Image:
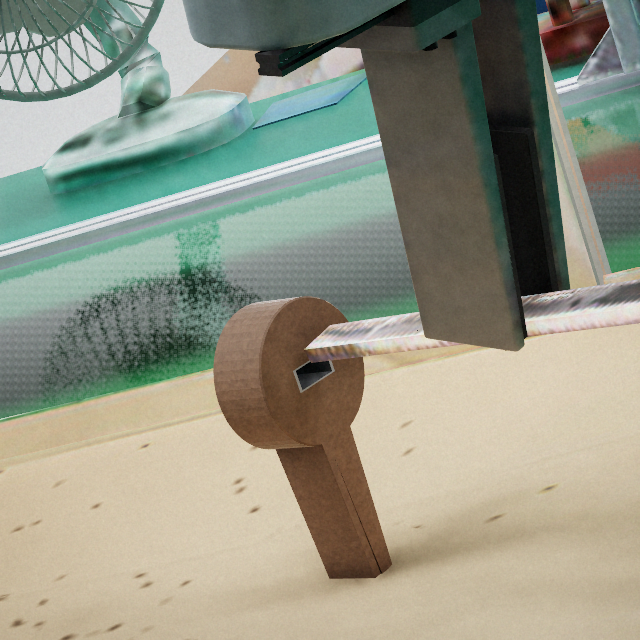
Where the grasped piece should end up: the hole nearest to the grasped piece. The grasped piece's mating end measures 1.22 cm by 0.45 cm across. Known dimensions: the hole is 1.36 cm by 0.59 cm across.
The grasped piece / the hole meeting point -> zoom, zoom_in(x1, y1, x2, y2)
zoom_in(250, 250, 440, 440)
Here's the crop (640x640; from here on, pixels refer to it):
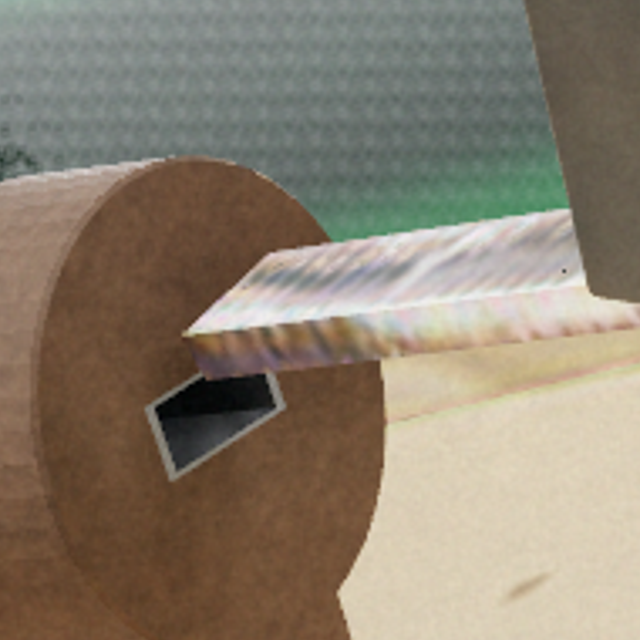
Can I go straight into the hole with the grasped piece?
No. Twist the grasped piece 12 degrees clockwise, as seen from its back end. Move the grasped piece 7.4 mm down in the image and 0.8 mm away from the camera. Then push it straight in.
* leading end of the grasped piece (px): (232, 317)
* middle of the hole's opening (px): (215, 407)
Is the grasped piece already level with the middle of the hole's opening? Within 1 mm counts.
no
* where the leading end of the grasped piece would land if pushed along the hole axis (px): (200, 320)
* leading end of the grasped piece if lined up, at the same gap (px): (247, 404)
